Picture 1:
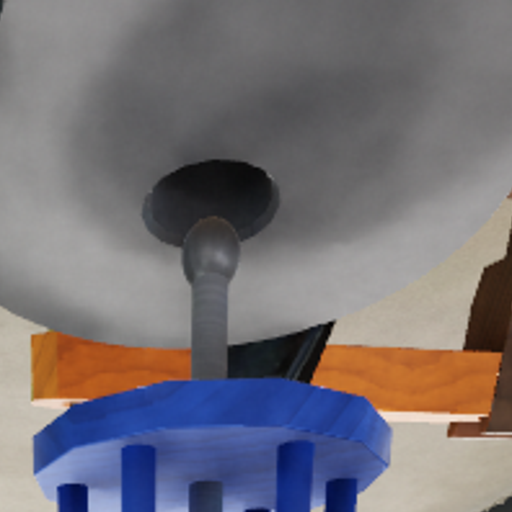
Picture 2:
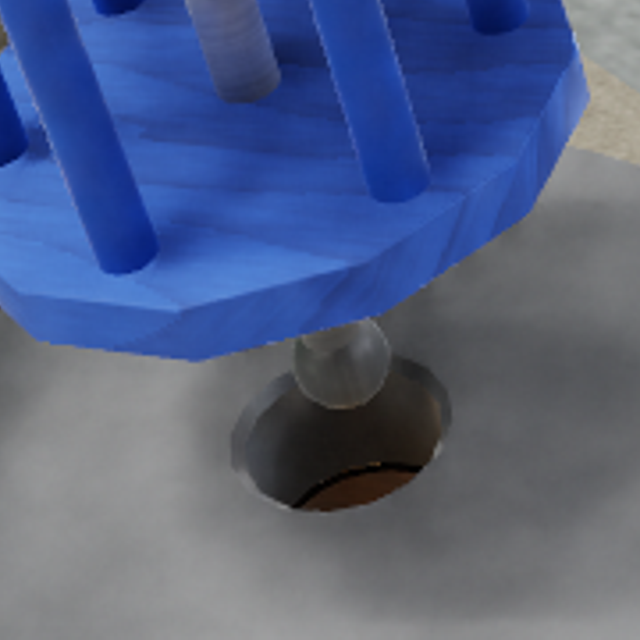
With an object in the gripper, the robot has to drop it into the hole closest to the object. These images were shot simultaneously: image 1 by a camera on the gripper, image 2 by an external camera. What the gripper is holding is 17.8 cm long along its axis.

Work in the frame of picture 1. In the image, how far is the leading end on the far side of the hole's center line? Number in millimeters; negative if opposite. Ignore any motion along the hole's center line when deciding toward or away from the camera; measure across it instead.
-2
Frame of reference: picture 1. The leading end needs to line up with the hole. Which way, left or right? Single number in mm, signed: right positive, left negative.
0
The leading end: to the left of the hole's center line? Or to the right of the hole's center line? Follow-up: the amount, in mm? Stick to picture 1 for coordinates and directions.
0 mm
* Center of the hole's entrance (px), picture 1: [210, 208]
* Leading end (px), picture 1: [211, 221]
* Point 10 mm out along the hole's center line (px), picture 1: [209, 293]
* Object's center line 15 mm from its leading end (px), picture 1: [209, 349]
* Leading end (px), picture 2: [352, 394]
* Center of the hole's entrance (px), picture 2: [340, 430]
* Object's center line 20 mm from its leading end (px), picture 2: [289, 206]
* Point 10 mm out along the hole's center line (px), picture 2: [313, 337]
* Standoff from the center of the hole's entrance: 3 mm
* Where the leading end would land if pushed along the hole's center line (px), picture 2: [359, 417]
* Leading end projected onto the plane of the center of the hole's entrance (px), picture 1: [211, 198]
